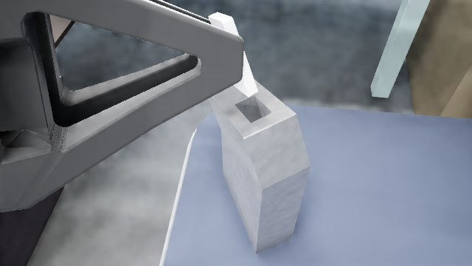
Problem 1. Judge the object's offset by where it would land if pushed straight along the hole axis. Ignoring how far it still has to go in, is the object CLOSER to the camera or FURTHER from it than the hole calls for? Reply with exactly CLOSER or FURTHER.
CLOSER
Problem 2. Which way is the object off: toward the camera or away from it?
Toward the camera, 1.8 mm.
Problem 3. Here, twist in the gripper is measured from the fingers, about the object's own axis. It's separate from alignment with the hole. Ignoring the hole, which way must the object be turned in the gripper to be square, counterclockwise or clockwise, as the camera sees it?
It must be turned clockwise in the gripper.
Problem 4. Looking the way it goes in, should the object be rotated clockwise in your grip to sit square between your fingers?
Yes
